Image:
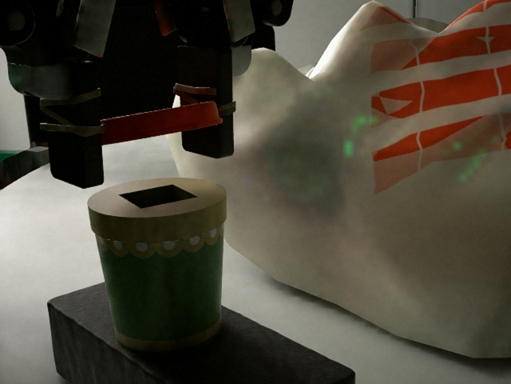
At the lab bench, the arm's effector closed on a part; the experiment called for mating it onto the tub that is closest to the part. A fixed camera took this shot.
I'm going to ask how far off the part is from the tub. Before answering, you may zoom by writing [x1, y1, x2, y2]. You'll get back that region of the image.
[40, 50, 320, 330]
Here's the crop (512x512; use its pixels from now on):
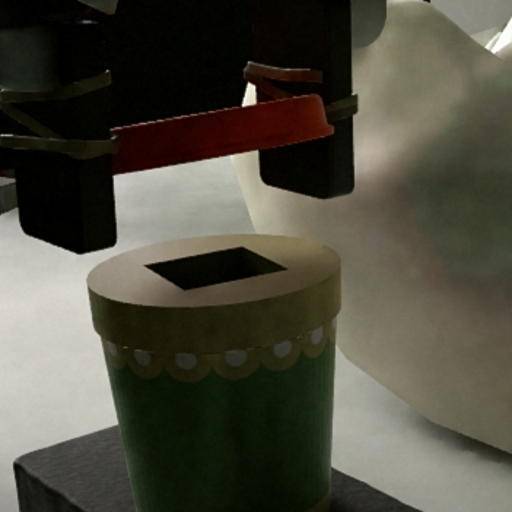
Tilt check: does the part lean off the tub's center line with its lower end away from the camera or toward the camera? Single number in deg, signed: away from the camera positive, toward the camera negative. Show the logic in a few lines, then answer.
If it were straight, the part would be seen about 78° from end-on
It's seen about 88° from end-on
Its upper end leans 88 - 78 = 10° away from the camera, so its lower end points toward the camera
So: -10
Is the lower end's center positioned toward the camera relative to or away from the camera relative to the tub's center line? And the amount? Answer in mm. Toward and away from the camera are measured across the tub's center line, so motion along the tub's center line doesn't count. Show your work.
Lower end at (194, 157), tub at (214, 266)
Gap along the axis ≈ 19.7 mm
Pushed straight on, it lands at (204, 261)
Its miss has a component of 5.7 px away from the camera
Scale that way ≈ 1.51 px/mm
Offset = 5.7 / 1.51 = 3.8 mm
So: Away, 3.8 mm
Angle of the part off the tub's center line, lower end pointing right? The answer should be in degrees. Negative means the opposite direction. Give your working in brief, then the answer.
Lower end at (194, 157)
10 mm back along its center line: (184, 103)
If it were straight, that would be at (189, 103)
The difference has a component of 5.3 px left
At about 5.59 px/mm, that's 5.3 / 5.59 = 0.9 mm
Its upper end leans asin(0.9 / 10) = 5° that way, so its lower end points right
So: 5
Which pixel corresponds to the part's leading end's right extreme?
(333, 133)
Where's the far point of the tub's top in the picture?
(211, 233)
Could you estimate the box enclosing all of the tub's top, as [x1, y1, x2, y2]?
[87, 232, 339, 306]
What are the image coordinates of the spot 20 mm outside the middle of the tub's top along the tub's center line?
(205, 159)
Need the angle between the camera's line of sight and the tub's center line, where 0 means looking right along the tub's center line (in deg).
74°
